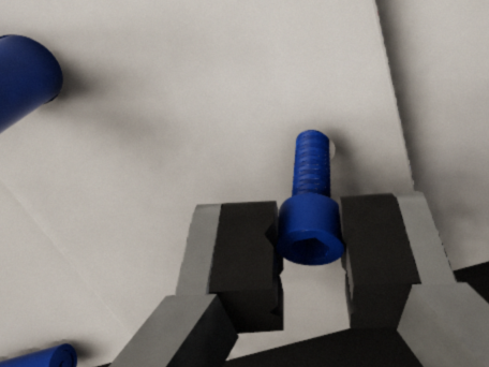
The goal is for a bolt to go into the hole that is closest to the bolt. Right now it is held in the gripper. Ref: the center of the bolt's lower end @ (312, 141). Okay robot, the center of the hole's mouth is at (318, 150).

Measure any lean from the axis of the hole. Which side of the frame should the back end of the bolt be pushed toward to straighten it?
Right
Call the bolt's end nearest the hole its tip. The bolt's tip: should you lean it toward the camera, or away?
away
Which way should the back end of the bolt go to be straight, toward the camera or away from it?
Toward the camera, by 13.1°.
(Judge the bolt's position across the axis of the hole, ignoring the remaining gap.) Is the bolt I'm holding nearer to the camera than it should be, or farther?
It's nearer than it should be.
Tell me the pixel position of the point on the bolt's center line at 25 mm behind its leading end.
(310, 233)
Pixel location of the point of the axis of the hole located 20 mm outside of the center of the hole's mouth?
(330, 197)
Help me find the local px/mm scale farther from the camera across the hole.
3.2
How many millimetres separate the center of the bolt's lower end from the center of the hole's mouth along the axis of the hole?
6.8 mm
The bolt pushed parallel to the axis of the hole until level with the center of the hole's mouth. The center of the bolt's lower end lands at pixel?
(309, 128)
